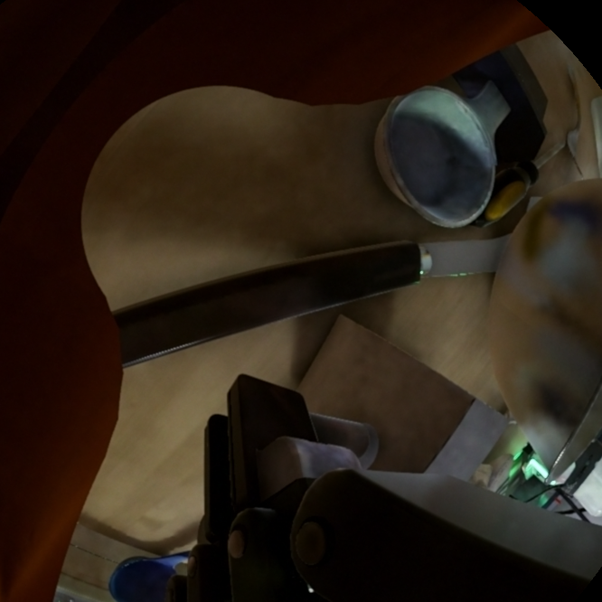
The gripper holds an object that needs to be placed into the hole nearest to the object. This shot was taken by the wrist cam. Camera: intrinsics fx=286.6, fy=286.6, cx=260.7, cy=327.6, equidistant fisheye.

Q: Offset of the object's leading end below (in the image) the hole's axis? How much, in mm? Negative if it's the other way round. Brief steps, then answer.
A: Leading end at (355, 441), hole at (358, 448)
Gap along the axis ≈ 2.4 mm
Pushed straight in, it lands at (360, 442)
Its miss has a component of 6.1 px toward the top of the picture
Scale that way ≈ 2.6 px/mm
Offset = 6.1 / 2.6 = 2.3 mm
=> -2.3
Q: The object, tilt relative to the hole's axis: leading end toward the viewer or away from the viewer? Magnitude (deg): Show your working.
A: If it were straight, the object would be seen about 47° from end-on
It's seen about 41° from end-on
Its tail end leans 47 - 41 = 6° toward the viewer, so its leading end points away from the viewer
=> 6° away
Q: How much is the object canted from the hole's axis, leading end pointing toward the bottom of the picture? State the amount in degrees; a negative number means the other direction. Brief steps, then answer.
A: Leading end at (355, 441)
10 mm back along its center line: (337, 438)
If it were straight, that would be at (336, 436)
The difference has a component of 2.4 px toward the bottom of the picture
At about 2.78 px/mm, that's 2.4 / 2.78 = 0.9 mm
Its tail end leans asin(0.9 / 10) = 5° that way, so its leading end points toward the top of the picture
=> -5
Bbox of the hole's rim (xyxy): [340, 423, 378, 473]
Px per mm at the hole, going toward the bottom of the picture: 2.6
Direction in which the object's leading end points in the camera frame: [0.85, 0.33, 0.42]
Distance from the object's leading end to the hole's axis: 2.4 mm
